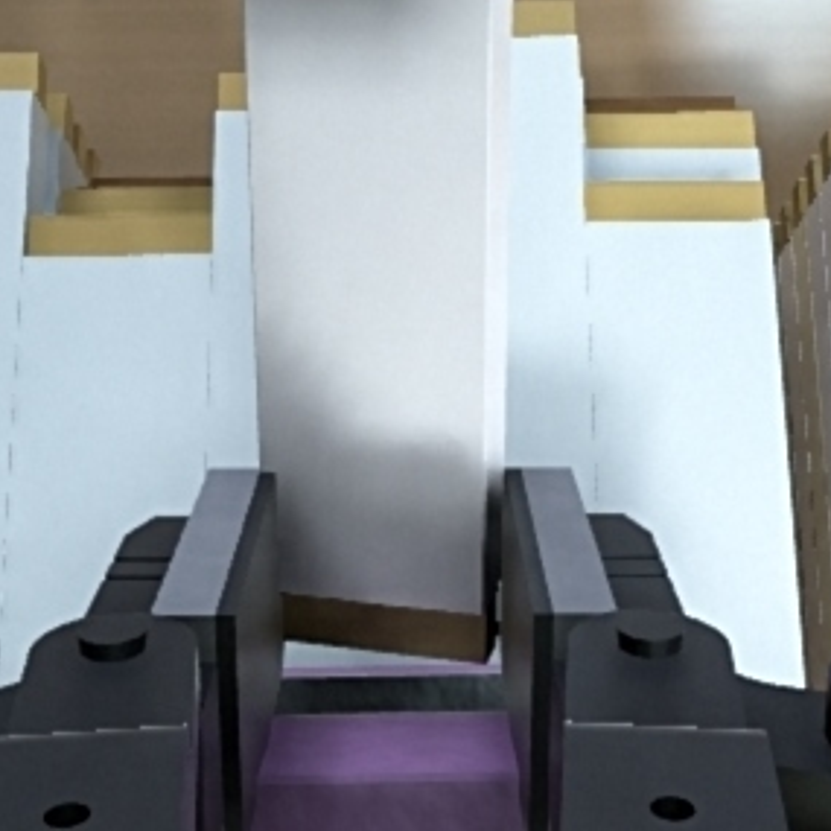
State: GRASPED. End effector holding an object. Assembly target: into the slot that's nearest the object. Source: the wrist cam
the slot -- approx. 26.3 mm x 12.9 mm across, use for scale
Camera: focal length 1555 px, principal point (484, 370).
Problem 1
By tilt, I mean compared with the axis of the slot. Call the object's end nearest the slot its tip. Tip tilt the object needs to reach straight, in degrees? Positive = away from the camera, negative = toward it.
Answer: -13°
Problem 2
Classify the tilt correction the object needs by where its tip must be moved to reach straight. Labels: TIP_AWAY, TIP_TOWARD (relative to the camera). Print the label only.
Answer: TIP_TOWARD
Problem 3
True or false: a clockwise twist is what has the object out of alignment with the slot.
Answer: True
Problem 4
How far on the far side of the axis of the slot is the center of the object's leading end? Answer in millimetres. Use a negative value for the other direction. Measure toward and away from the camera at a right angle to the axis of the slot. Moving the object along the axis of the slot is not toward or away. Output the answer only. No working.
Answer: -0.2
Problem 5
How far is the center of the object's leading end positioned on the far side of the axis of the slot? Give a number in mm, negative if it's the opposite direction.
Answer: -0.2
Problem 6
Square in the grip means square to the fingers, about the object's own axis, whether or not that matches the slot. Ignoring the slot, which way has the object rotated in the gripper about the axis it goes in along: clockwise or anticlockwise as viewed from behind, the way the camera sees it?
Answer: clockwise
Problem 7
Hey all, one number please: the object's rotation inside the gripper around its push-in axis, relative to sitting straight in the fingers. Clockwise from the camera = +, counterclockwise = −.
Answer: 15°
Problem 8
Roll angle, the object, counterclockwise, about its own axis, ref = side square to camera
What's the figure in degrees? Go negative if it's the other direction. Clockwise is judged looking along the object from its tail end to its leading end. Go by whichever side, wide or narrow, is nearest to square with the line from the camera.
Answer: -16
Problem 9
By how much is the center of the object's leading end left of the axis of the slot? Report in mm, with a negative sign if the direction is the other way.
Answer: 0.2
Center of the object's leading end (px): (384, 642)
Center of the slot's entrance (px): (387, 693)
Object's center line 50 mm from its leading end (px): (380, 157)
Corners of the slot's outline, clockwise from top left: (266, 677), (512, 673), (518, 710), (251, 715)
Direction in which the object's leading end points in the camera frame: [-0.01, 0.95, 0.31]
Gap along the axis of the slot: 5.4 mm
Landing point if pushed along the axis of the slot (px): (385, 694)
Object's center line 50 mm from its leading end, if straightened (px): (376, 150)
